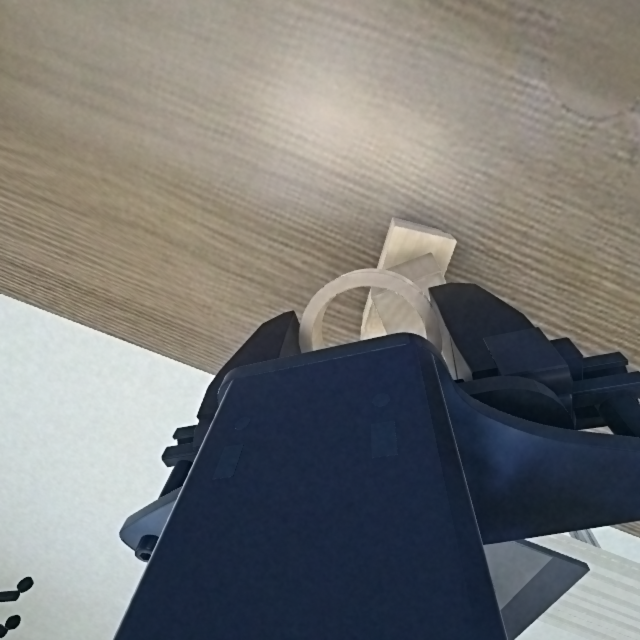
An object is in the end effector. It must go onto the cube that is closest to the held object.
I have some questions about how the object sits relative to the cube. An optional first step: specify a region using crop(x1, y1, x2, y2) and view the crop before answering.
crop(270, 170, 560, 460)
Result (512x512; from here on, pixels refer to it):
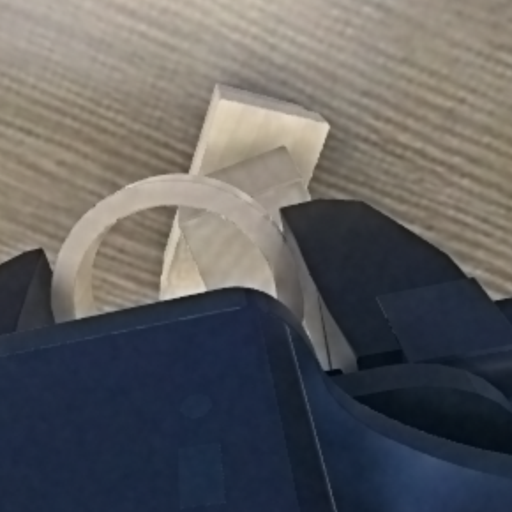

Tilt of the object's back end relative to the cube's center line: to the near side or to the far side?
near side

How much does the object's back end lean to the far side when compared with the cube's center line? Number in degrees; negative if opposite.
-12

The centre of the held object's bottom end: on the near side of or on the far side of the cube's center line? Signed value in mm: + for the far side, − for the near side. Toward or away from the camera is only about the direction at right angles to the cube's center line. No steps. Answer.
-9.2

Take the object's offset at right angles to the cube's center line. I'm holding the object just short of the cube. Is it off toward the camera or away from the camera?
It's off toward the camera.
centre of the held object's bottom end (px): (178, 284)
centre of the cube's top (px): (259, 255)
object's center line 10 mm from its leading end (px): (174, 296)
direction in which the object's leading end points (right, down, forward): [0.20, -0.19, 0.96]
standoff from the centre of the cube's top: 31.2 mm
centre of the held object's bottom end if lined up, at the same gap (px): (276, 318)
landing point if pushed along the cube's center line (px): (180, 227)
